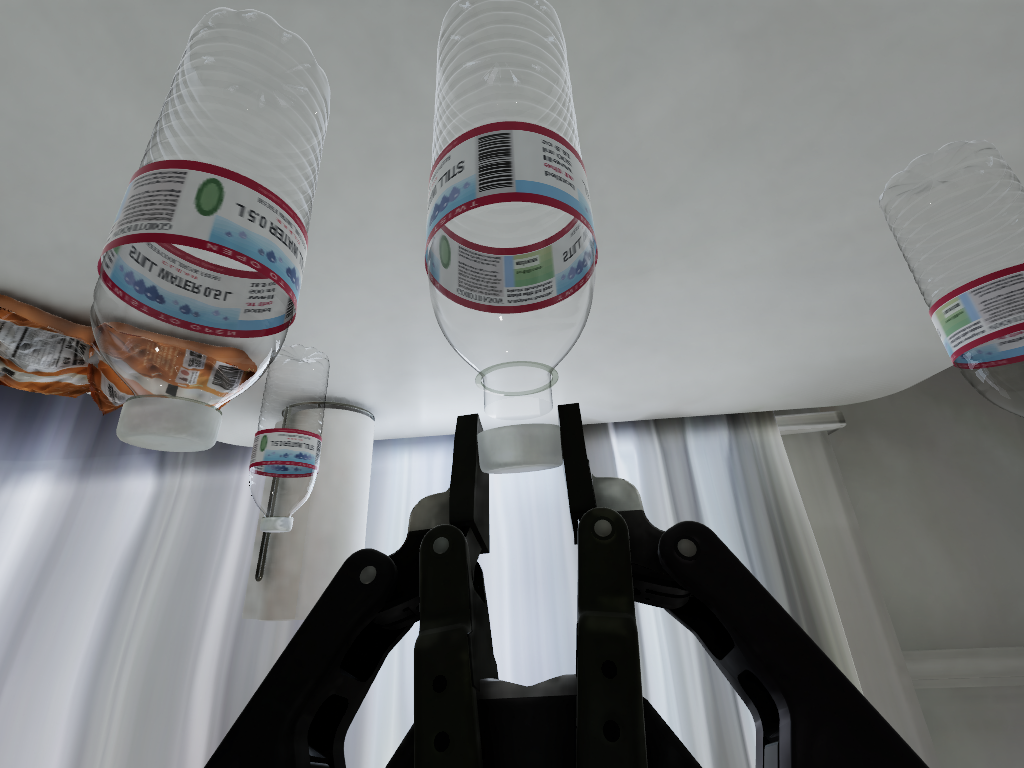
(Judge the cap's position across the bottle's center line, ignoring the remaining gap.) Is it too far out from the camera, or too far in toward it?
Too far out from the camera, 2.2 mm.
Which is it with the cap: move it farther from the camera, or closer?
Move it closer to the camera, 2.2 mm.
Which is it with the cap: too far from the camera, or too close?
Too far from the camera, 2.2 mm.
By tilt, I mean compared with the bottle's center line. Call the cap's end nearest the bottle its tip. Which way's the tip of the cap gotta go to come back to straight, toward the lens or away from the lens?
Away
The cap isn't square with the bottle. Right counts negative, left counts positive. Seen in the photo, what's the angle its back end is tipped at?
-2.0°
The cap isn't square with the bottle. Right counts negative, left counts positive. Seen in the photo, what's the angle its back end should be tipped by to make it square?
2.0°
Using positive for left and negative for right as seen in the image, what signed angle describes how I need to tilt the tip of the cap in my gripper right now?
-2.0°
